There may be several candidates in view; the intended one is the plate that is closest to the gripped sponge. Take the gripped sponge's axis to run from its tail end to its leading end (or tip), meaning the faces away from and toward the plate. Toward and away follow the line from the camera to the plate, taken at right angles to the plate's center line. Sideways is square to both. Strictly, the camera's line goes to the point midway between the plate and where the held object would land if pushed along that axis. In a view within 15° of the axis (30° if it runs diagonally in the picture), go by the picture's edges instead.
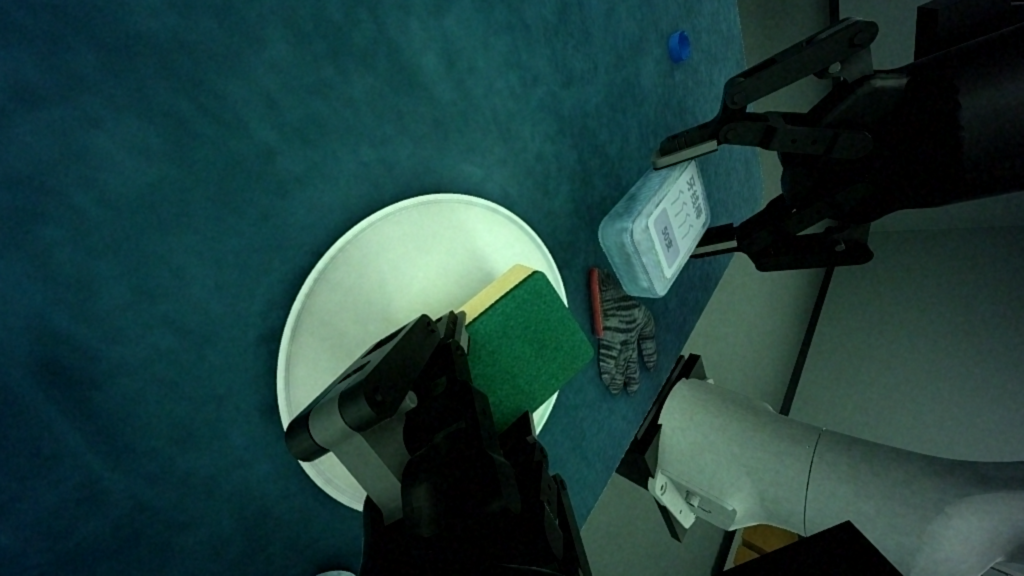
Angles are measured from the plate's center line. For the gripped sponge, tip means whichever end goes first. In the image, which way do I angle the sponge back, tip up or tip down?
Tip down
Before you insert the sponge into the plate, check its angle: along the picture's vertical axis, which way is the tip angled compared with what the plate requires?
Up
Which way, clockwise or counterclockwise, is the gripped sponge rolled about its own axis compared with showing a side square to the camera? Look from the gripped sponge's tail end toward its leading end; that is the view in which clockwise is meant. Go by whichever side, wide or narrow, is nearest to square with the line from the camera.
Clockwise
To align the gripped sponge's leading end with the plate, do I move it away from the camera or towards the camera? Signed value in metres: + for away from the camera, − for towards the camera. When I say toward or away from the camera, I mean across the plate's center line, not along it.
0.0017
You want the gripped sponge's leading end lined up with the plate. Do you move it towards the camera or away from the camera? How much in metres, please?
0.0017 m away
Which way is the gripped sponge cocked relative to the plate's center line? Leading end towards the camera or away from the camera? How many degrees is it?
12.7° away
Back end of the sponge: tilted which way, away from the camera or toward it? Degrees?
Toward the camera, 12.7°
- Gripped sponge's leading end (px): (480, 356)
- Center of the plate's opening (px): (465, 353)
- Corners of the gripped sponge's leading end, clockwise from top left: (369, 378), (518, 260), (569, 338), (442, 451)
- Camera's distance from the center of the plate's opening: 22.6 cm
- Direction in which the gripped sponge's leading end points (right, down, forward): [-0.38, -0.17, 0.91]
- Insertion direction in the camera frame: [-0.63, -0.07, 0.77]
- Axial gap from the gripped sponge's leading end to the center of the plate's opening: 0.0181 m
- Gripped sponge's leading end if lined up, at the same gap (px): (481, 360)
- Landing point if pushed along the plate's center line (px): (464, 350)
